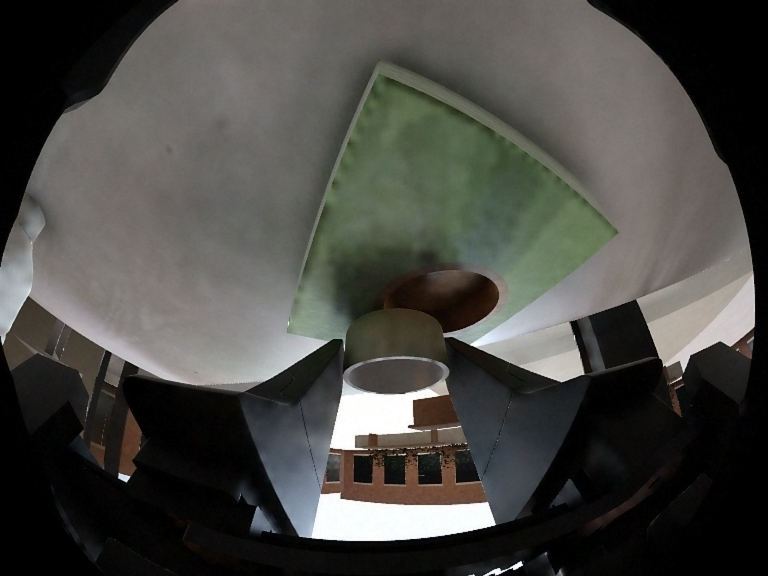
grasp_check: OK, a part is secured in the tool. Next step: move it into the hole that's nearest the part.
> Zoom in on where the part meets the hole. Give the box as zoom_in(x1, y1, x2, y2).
zoom_in(290, 140, 570, 420)
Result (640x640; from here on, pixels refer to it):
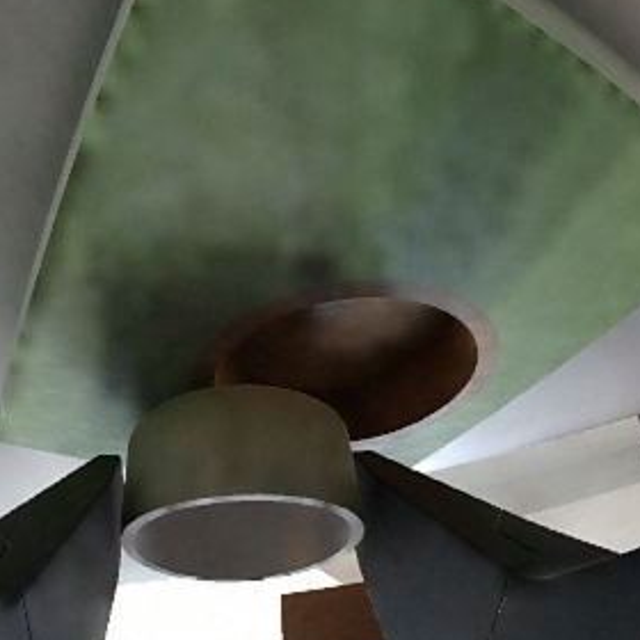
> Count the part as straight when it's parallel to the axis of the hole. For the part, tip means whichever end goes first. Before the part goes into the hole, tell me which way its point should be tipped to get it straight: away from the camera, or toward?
Toward
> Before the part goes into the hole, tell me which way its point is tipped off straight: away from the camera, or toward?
Away
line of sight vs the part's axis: 60°
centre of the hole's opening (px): (348, 384)
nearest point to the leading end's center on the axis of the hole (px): (348, 390)
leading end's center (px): (238, 441)
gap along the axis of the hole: 1.1 mm
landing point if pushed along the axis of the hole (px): (238, 435)
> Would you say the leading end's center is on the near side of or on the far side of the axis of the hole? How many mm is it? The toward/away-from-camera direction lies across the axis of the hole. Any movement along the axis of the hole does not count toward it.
14.5 mm to the far side
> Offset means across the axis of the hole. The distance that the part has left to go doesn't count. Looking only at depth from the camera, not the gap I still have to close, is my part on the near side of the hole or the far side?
It's on the far side.
